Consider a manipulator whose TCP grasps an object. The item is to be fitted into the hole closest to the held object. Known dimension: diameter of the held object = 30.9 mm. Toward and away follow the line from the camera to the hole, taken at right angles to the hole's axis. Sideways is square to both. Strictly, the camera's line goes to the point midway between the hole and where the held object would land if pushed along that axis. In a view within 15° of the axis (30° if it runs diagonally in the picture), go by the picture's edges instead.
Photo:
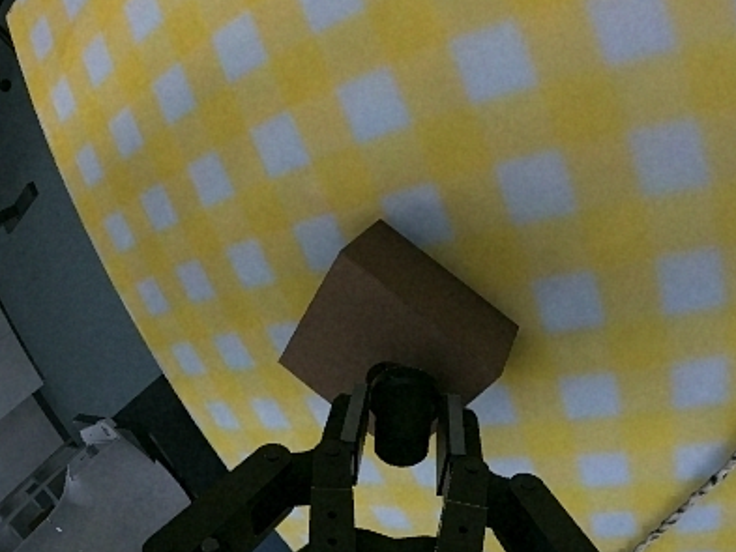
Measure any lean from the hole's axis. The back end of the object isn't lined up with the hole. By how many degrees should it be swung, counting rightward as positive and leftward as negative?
-17°
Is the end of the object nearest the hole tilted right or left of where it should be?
left
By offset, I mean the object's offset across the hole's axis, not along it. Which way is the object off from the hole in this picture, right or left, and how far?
Right, 4 mm
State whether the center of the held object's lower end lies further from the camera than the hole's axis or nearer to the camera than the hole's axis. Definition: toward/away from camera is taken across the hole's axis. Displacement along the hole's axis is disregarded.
nearer
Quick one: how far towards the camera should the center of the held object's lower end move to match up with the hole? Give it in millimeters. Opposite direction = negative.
-11
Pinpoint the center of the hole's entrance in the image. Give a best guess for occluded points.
(397, 390)
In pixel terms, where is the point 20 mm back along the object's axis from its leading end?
(402, 427)
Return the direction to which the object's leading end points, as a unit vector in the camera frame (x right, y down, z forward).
[0.04, -0.51, 0.86]
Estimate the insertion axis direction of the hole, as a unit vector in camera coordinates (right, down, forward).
[0.35, -0.46, 0.81]
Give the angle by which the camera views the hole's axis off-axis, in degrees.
47
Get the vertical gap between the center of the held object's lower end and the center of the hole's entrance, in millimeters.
10
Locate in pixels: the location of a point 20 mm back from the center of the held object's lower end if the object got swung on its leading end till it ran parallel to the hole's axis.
(386, 424)
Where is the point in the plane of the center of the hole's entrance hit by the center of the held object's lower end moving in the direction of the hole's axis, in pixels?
(414, 379)
